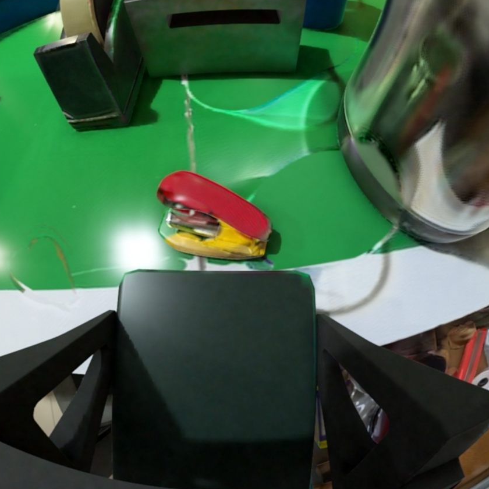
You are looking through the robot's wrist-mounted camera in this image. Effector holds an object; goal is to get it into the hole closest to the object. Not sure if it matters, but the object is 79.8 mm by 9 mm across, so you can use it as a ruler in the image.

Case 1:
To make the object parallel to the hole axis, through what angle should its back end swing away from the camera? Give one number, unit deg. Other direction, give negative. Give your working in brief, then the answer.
Leading end at (216, 271)
50 mm back along its center line: (213, 395)
If it were straight, that would be at (212, 393)
The difference has a component of 1.8 px towards the camera
At about 0.63 px/mm, that's 1.8 / 0.63 = 2.9 mm
Its back end leans asin(2.9 / 50) = 3° that way, so its leading end points away from the camera
So: 3

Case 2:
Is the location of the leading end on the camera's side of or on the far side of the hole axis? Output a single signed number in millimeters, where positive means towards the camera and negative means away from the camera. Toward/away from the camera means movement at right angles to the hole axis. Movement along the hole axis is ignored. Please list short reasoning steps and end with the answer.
Leading end at (216, 271), hole at (223, 17)
Gap along the axis ≈ 177.5 mm
Pushed straight in, it lands at (219, 17)
Its miss has a component of 0.1 px away from the camera
Scale that way ≈ 1.09 px/mm
Offset = 0.1 / 1.09 = 0.1 mm
So: -0.1

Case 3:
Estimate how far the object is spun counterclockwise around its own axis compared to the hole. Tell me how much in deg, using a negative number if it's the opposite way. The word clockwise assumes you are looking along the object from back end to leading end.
-3
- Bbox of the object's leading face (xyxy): [127, 267, 306, 273]
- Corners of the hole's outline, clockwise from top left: (165, 14), (282, 9), (280, 24), (168, 28)
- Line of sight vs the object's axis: 78°
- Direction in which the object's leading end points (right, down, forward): [0.03, -0.92, 0.39]
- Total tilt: 3°
